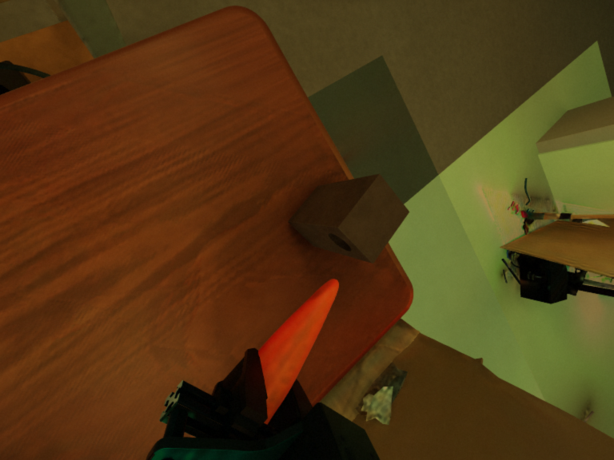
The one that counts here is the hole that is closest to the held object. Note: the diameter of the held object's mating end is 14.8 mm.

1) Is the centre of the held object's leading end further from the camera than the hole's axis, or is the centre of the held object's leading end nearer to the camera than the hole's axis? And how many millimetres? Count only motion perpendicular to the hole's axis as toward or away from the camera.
Unclear from this view: probably between 7.0 mm nearer and 4.0 mm further. A closer look or another angle would help.
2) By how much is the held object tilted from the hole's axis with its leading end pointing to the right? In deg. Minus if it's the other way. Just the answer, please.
0
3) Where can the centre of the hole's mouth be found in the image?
(339, 242)
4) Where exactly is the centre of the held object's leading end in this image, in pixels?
(336, 279)
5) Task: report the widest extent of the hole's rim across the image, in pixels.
28 px
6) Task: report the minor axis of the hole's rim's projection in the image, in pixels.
7 px
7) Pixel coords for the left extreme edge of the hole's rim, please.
(328, 234)
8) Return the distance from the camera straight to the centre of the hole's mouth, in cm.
16.9 cm
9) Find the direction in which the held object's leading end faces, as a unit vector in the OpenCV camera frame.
[0.61, -0.76, 0.24]
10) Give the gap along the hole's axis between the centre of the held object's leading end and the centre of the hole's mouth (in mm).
21.2 mm
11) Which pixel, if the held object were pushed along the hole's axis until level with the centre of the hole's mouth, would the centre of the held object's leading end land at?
(355, 253)
